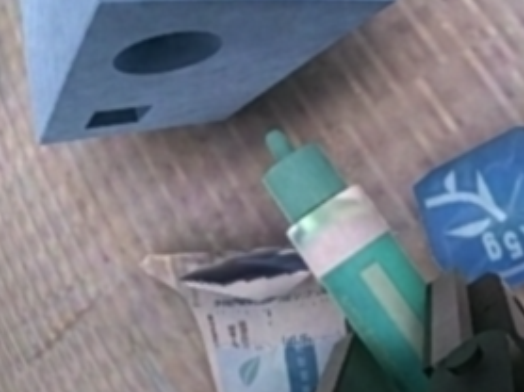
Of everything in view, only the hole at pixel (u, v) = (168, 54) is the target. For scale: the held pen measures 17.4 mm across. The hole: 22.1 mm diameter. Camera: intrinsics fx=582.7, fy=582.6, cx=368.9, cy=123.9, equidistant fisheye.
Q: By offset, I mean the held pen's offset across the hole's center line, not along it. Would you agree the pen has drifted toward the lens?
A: No
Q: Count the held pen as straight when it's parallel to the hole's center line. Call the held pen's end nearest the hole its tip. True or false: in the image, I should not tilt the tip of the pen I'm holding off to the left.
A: True
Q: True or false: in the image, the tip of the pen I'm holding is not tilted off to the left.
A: False
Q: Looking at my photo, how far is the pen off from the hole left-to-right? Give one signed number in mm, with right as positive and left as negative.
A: +16.6 mm
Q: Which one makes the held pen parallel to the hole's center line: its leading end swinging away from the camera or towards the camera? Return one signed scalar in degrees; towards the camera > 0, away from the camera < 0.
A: 8.4
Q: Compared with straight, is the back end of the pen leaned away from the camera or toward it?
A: Toward the camera
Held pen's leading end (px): (270, 131)
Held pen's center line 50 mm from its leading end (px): (413, 336)
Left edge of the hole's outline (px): (114, 67)
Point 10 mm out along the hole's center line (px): (177, 103)
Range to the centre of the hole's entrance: 11.5 cm
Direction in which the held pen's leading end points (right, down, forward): [-0.57, -0.80, 0.18]
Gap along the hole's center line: 18.0 mm
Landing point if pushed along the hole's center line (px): (250, 49)
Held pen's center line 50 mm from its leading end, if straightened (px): (335, 367)
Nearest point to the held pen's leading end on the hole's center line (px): (186, 143)
